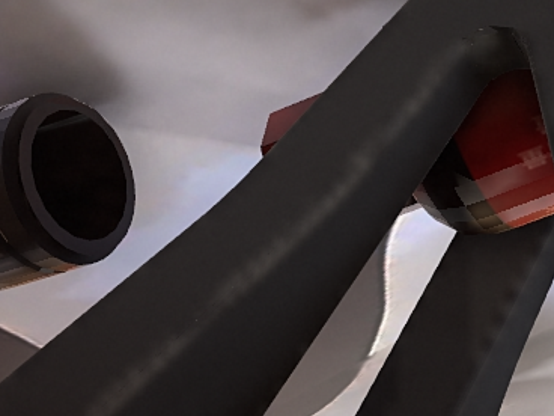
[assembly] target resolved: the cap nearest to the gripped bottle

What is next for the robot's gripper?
Swing the gripped bottle's tail end 5 degrees toward the bottom of the picture, pivoting on its leading end. Move the gripped bottle 7.5 mm toward the top of the picture. Then guide it straight in.
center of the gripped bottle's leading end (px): (300, 178)
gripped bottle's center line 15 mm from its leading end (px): (426, 128)

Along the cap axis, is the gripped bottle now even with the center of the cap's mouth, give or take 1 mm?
no
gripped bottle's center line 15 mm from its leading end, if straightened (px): (430, 139)
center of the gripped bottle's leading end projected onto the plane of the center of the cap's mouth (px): (104, 237)
